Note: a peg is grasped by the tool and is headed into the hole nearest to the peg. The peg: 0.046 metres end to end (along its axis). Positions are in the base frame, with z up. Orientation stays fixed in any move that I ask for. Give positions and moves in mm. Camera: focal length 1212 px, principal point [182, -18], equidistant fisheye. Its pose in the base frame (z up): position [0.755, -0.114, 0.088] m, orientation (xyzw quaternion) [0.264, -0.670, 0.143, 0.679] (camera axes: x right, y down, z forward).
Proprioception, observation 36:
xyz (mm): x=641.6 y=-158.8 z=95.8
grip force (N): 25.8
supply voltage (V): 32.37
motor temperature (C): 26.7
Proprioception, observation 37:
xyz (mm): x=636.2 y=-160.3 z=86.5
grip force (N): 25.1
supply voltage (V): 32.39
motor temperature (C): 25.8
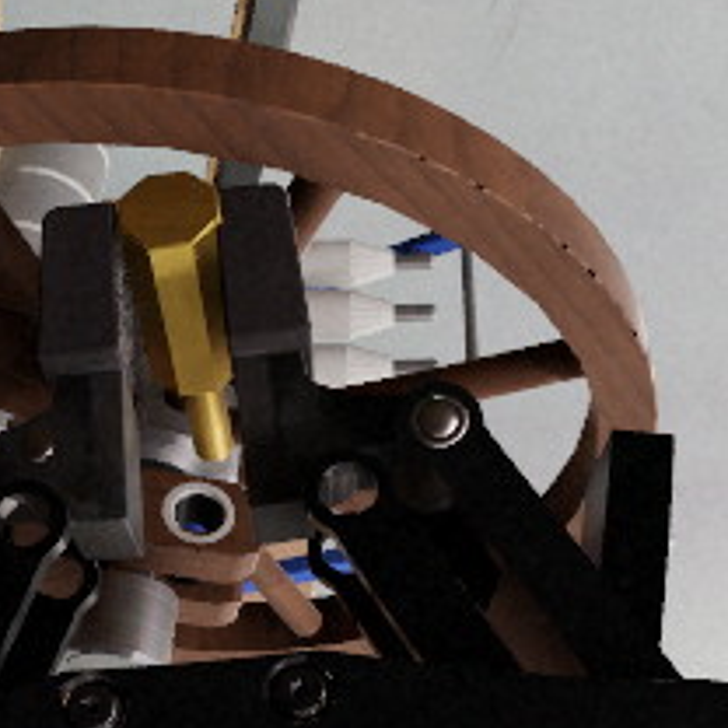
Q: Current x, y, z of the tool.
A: x=636.2 y=-160.3 z=86.5

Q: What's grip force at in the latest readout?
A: 25.1 N

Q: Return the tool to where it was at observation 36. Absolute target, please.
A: x=641.6 y=-158.8 z=95.8

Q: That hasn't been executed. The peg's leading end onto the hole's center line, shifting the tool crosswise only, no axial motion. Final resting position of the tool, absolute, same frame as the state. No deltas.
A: x=639.0 y=-153.3 z=85.9
